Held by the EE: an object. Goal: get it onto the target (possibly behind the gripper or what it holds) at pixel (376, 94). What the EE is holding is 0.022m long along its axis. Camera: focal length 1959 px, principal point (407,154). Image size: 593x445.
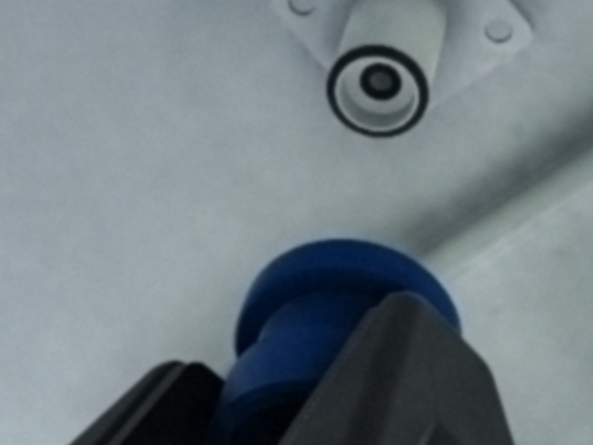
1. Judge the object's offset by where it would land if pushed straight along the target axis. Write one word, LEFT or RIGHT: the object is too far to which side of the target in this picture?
RIGHT
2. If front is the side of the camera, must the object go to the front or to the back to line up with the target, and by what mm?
To the back, 2 mm.
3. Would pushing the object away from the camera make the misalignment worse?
No
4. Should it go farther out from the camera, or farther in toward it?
Farther out from the camera, 2 mm.
